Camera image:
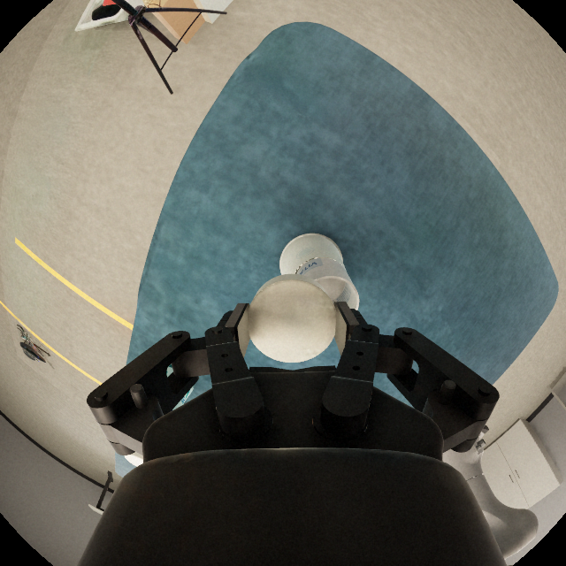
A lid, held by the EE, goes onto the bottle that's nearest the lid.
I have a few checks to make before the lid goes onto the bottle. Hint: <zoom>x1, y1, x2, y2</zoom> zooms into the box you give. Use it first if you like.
<zoom>190, 160, 430, 400</zoom>
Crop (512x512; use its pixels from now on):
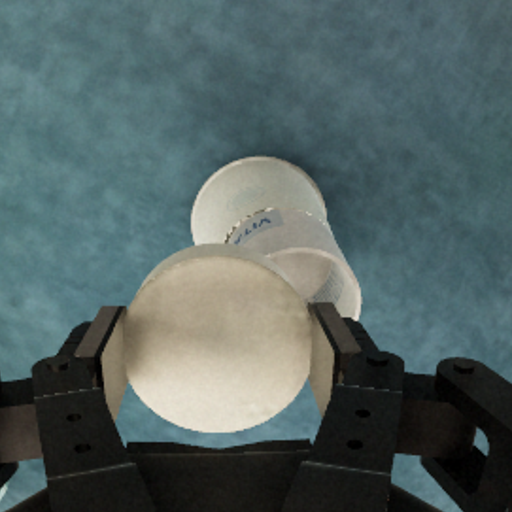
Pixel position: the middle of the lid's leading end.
[217, 326]
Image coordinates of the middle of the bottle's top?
[296, 309]
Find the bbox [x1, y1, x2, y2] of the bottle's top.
[229, 247, 361, 364]
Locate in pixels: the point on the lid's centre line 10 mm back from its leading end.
[217, 339]
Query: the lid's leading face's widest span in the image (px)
171
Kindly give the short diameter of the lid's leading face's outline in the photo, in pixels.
157
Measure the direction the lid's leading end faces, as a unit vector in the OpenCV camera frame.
[0.03, -0.27, 0.96]
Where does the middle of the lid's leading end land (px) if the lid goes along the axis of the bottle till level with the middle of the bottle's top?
[215, 289]
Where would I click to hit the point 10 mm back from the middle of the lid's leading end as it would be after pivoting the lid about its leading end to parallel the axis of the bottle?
[218, 343]
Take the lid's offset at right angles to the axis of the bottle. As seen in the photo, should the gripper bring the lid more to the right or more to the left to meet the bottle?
It should bring it more to the right.
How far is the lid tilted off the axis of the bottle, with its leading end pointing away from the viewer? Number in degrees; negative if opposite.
+9
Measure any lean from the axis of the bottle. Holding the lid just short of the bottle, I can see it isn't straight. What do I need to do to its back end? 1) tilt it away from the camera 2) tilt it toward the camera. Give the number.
1
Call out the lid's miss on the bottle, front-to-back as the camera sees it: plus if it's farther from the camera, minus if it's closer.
-14.2 mm
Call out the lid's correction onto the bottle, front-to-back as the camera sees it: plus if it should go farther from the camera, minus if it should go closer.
+14.2 mm
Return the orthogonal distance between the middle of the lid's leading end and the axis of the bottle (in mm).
30.4
